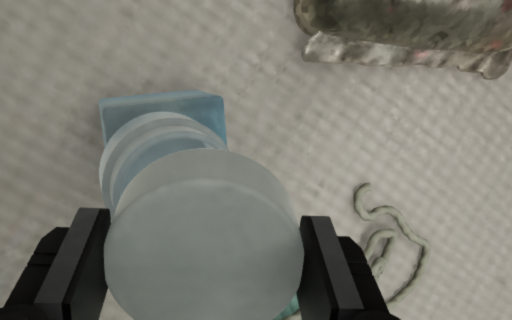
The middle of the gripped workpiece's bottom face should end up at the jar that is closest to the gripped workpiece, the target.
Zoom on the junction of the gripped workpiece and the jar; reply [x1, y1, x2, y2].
[30, 10, 340, 320]
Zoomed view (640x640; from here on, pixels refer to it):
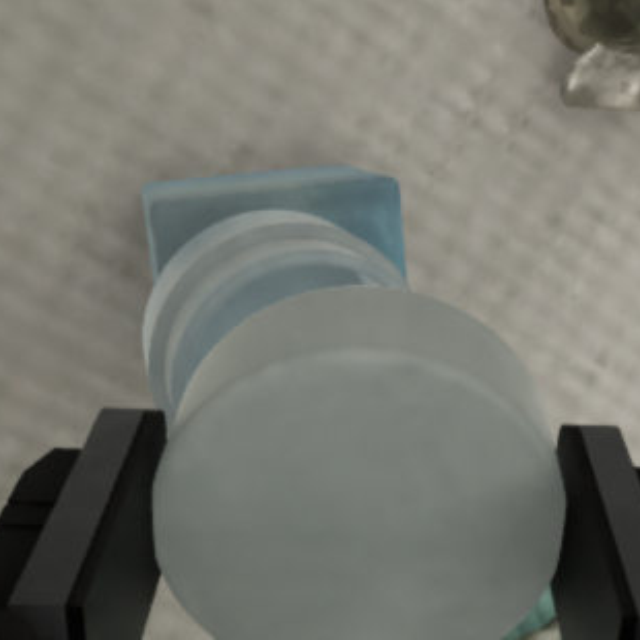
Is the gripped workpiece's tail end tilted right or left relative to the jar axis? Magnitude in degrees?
Left, 15 degrees
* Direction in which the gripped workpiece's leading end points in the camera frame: [-0.06, -0.44, 0.90]
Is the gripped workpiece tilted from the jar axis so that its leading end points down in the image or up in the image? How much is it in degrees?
Up, 15 degrees
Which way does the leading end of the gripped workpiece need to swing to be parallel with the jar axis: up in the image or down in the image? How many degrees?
Down, 15 degrees
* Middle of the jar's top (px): (312, 385)
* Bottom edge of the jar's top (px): (316, 514)
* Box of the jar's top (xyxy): [173, 252, 439, 512]
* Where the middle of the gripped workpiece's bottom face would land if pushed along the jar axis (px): (315, 386)
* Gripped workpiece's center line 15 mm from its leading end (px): (361, 518)
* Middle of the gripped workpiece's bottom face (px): (365, 450)
